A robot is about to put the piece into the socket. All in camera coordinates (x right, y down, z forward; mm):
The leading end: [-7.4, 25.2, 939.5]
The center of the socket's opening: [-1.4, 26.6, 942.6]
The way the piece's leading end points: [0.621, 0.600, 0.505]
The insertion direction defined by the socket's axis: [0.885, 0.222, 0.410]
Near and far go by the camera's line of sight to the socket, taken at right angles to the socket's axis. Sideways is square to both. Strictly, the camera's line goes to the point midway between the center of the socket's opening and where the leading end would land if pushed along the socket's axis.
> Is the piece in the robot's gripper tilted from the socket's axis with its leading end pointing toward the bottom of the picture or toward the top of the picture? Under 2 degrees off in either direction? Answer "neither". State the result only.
Down

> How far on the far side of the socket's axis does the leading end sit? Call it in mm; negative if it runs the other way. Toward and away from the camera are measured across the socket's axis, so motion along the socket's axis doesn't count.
-0.2

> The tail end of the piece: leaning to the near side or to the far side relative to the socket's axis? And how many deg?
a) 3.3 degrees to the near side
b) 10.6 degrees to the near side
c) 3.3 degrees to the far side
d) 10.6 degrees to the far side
b
